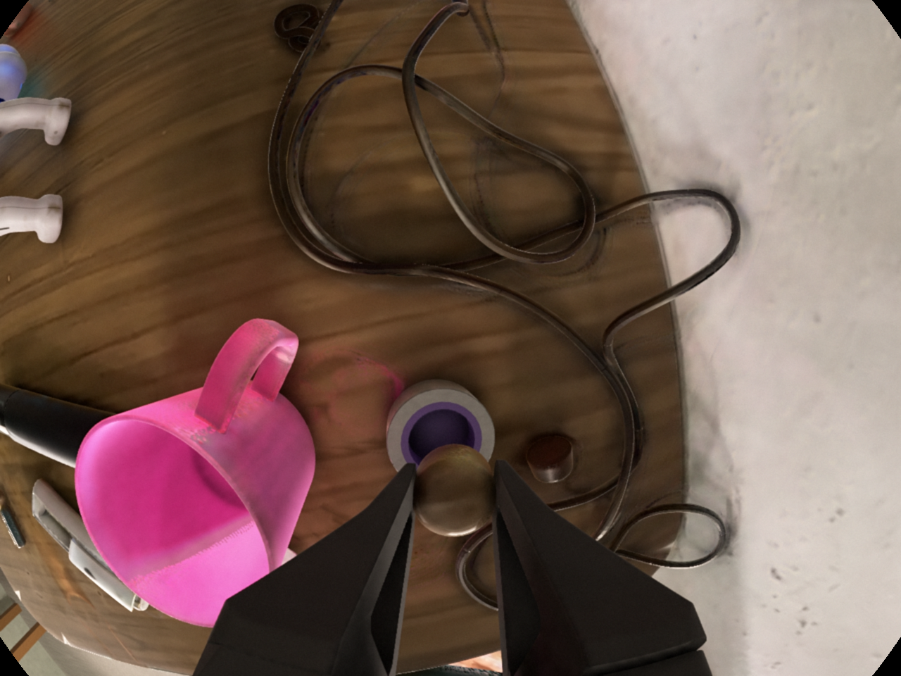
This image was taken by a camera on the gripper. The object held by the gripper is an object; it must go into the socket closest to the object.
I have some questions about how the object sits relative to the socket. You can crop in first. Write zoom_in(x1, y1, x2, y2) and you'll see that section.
zoom_in(370, 380, 560, 570)
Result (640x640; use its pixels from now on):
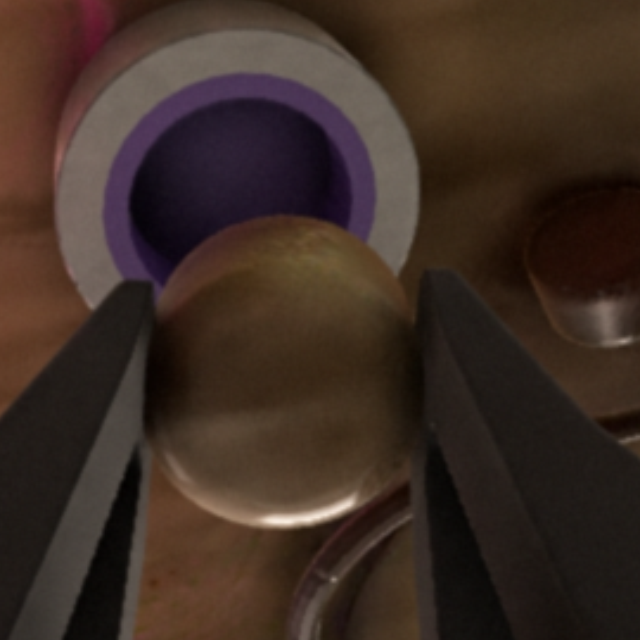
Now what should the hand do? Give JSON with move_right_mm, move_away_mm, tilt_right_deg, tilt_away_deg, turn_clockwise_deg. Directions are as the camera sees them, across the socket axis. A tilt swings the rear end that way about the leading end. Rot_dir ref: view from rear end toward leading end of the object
{"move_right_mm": 1.3, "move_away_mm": 3.2, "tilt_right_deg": 6, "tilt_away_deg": 11, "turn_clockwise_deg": 0}
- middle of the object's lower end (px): (281, 338)
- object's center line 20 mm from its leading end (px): (281, 406)
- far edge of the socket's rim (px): (279, 304)
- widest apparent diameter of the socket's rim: 228 px
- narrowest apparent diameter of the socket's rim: 209 px
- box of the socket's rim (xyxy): [128, 97, 351, 311]
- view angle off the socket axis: 21 deg
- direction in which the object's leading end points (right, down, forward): [0.01, 0.08, 1.00]
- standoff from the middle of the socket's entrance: 48.0 mm
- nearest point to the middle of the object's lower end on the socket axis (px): (304, 359)
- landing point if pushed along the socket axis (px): (223, 191)
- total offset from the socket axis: 3.5 mm
